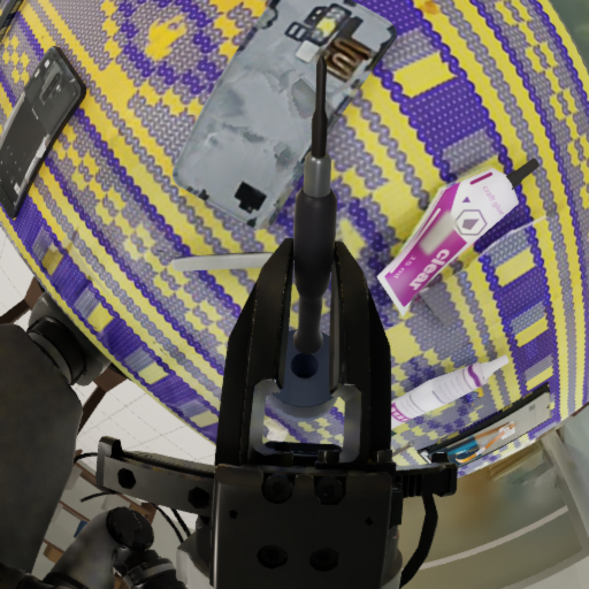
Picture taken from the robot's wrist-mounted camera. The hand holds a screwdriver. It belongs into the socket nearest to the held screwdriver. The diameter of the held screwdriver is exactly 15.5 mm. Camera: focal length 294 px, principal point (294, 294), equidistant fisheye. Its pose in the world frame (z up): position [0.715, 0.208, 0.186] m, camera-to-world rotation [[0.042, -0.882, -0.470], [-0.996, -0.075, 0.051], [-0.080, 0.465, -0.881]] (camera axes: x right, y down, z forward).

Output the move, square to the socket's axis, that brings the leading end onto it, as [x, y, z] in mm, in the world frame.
[-1.9, 0.7, 4.1]

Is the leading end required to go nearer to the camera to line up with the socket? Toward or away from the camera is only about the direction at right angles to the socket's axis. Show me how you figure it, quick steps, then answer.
Leading end at (308, 341), socket at (304, 365)
Gap along the axis ≈ 21.2 mm
Pushed straight in, it lands at (306, 358)
Its miss has a component of 6.9 px further from the camera
Scale that way ≈ 1.54 px/mm
Offset = 6.9 / 1.54 = 4.5 mm
So: Yes

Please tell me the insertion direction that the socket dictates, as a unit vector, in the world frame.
[-0.91, 0.00, -0.42]

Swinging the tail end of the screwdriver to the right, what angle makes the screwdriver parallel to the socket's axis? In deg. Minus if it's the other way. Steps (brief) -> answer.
Leading end at (308, 341)
50 mm back along its center line: (311, 280)
If it were straight, that would be at (313, 280)
The difference has a component of 1.6 px to the left
At about 2.57 px/mm, that's 1.6 / 2.57 = 0.6 mm
Its tail end leans asin(0.6 / 50) = 1° that way, so its leading end points to the right
So: 1
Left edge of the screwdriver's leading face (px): (293, 340)
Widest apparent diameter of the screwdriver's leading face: 29 px
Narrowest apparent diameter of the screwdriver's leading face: 26 px
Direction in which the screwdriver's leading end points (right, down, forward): [0.01, 0.61, 0.79]
